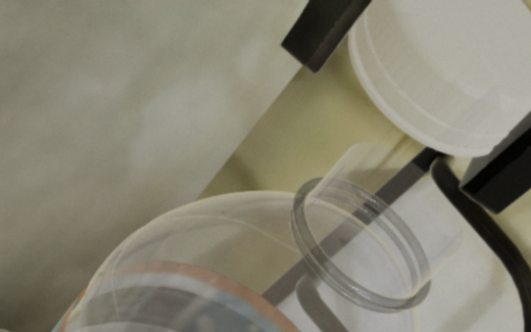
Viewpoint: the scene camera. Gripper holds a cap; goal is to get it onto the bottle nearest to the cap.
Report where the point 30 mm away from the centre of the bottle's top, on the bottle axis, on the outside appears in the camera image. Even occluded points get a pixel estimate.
(481, 120)
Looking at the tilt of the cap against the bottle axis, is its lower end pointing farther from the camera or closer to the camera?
Farther
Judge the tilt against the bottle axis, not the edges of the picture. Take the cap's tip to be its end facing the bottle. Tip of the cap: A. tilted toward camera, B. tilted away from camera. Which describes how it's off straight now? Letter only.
B
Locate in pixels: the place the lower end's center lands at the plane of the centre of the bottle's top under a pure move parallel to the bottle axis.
(318, 208)
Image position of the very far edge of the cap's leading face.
(471, 39)
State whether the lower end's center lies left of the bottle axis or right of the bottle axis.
Left
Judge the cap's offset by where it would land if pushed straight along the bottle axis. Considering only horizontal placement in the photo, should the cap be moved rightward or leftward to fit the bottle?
It should be moved rightward.
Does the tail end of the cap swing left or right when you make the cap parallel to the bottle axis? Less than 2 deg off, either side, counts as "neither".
neither
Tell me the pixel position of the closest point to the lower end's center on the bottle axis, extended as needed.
(484, 116)
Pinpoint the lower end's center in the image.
(434, 78)
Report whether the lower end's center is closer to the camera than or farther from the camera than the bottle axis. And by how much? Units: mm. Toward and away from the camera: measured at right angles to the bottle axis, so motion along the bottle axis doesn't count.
Closer, 3 mm
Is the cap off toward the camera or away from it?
toward
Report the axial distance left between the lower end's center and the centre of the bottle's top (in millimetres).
31 mm
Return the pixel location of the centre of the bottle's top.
(367, 239)
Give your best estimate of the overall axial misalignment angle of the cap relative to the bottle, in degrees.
16 deg
